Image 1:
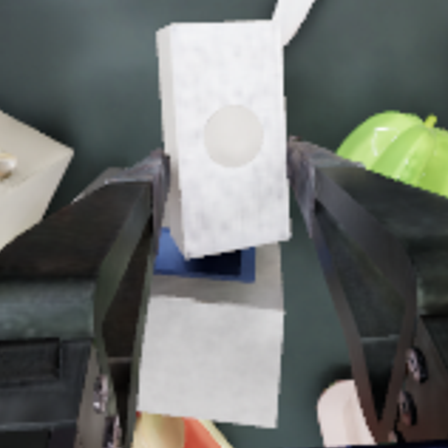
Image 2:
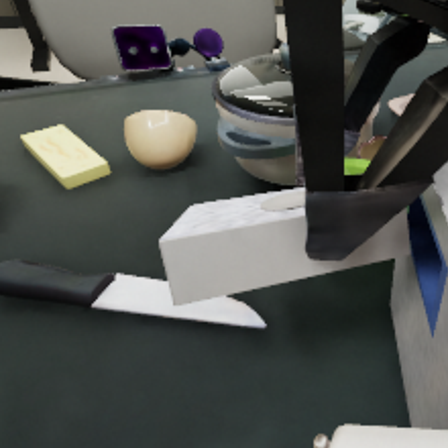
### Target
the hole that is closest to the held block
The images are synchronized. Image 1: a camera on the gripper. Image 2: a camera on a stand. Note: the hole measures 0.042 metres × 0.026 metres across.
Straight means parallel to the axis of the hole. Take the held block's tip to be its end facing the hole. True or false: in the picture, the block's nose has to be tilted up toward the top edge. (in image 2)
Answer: False
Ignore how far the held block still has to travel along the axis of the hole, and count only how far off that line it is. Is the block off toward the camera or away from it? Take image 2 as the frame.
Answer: away
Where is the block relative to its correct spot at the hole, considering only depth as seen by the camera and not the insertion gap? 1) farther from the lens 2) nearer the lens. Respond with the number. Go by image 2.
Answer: 1
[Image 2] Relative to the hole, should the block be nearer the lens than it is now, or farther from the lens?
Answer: Nearer
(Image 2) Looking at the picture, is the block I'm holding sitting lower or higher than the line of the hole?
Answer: higher
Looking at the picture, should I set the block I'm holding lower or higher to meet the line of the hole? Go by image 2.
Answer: lower
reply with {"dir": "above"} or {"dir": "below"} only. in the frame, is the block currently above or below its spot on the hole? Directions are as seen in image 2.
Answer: {"dir": "above"}
